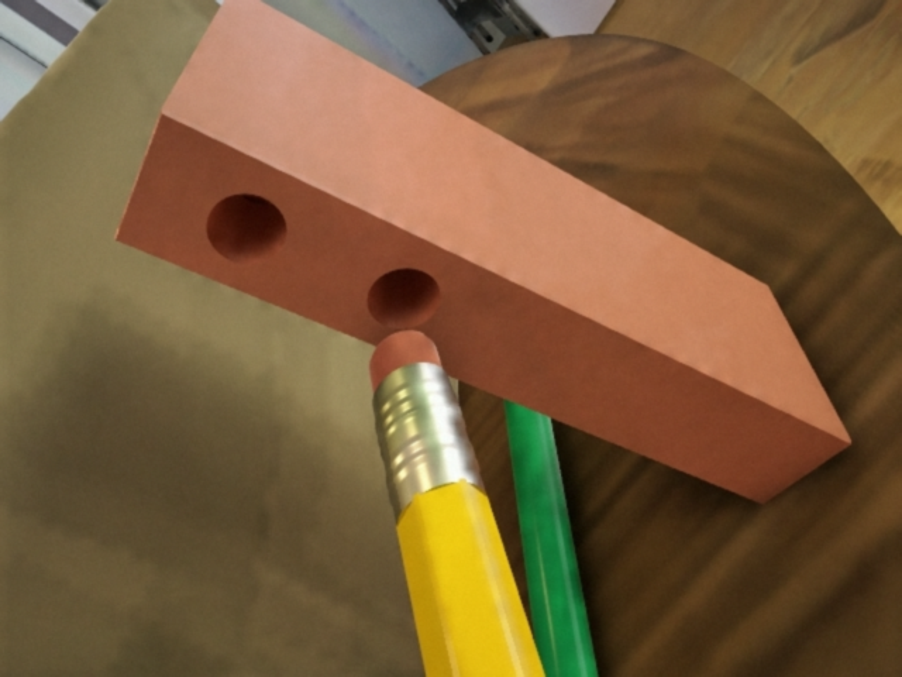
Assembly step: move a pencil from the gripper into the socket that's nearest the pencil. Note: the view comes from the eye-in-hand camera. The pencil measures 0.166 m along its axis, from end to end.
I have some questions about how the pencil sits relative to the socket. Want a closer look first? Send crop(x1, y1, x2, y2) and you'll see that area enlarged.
crop(100, 130, 640, 670)
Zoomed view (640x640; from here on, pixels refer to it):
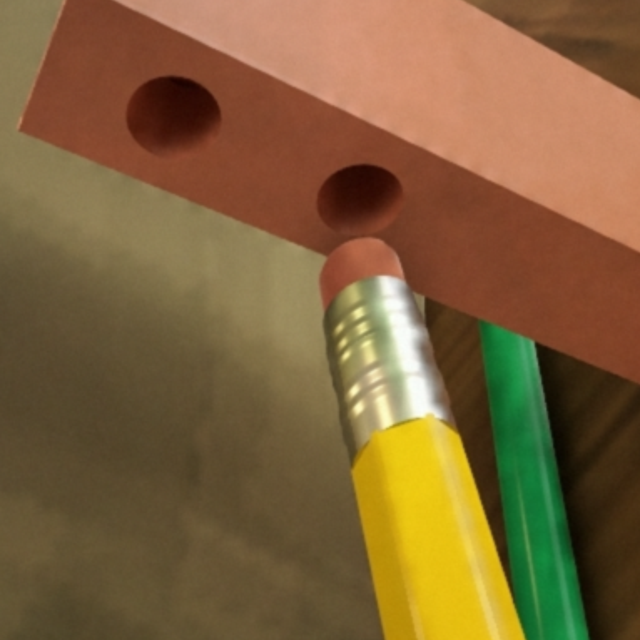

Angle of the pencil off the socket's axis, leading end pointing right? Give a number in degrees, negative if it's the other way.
-11.2

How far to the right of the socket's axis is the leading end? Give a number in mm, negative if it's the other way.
-0.1

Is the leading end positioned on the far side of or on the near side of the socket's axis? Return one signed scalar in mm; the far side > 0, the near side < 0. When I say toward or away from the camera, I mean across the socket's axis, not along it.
-2.6

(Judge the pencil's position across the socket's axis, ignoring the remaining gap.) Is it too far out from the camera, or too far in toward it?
Too far in toward the camera, 2.6 mm.

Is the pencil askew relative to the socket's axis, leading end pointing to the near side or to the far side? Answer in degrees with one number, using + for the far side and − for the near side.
+3.0

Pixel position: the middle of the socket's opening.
(360, 201)

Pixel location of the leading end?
(356, 265)

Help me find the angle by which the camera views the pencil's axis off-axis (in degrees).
42.0 degrees

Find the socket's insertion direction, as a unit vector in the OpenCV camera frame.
[-0.02, -0.68, 0.74]

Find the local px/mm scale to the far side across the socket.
8.6

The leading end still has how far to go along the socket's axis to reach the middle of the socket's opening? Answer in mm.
11.1 mm

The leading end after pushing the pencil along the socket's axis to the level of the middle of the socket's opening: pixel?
(359, 178)

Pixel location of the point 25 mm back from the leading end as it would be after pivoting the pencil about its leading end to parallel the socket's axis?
(345, 565)
